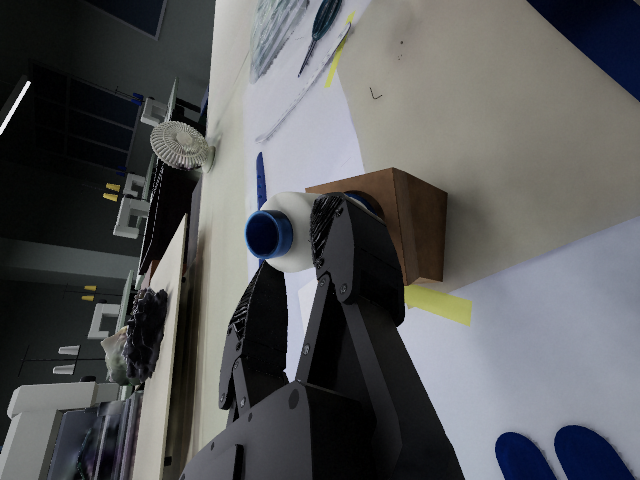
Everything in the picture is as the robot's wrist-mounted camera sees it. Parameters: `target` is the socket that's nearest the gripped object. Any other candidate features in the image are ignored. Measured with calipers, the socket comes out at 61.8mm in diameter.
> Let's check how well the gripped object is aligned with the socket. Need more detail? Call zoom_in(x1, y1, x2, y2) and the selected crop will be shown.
zoom_in(210, 110, 450, 350)
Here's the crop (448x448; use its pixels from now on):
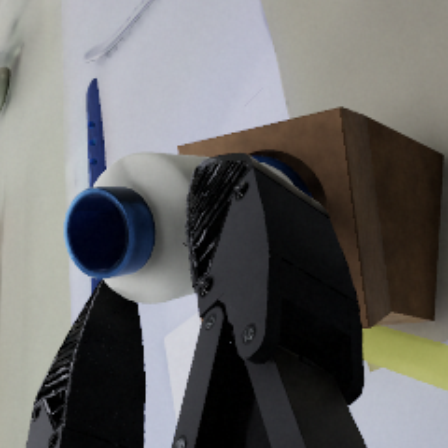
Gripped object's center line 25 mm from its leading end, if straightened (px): (232, 220)
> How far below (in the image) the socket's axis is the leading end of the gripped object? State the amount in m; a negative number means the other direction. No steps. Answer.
0.001
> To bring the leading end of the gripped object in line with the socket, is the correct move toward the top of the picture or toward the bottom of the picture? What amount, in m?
0.001 m up
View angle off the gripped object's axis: 27°
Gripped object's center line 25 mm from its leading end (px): (232, 220)
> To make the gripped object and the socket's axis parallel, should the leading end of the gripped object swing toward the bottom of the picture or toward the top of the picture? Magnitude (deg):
0°
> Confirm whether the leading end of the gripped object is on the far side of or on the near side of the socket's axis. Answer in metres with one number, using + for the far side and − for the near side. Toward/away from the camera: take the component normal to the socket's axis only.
0.003
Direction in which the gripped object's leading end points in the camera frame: [0.53, -0.09, 0.84]
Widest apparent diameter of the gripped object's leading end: 122 px
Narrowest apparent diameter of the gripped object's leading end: 109 px
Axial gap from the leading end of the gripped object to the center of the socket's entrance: 0.003 m
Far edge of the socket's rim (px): (211, 221)
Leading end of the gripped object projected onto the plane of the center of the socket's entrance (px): (260, 217)
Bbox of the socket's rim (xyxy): [210, 149, 328, 279]
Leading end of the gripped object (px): (258, 217)
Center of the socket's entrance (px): (266, 215)
